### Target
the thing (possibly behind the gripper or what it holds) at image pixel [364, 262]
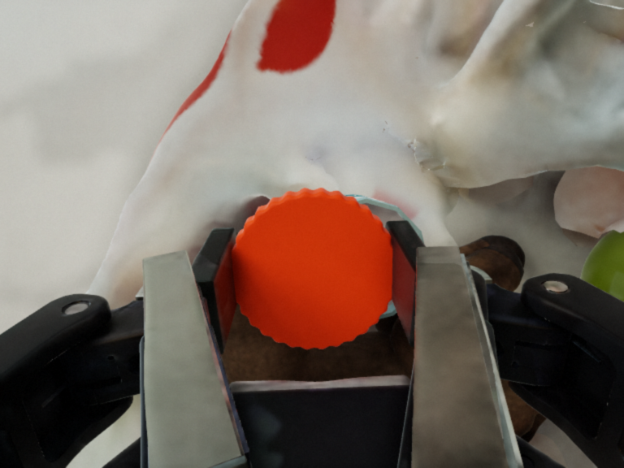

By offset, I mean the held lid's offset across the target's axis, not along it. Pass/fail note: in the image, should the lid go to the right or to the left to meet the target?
To the right

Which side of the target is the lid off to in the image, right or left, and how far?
Left, 16.8 mm

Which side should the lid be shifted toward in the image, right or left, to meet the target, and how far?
Right, 16.8 mm

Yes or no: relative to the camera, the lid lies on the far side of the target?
No

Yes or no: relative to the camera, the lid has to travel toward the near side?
No

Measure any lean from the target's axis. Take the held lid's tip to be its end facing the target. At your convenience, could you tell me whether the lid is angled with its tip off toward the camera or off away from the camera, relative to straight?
Toward

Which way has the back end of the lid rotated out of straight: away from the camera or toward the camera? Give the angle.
Away from the camera, 6°

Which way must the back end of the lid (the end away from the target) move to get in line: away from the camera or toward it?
Toward it
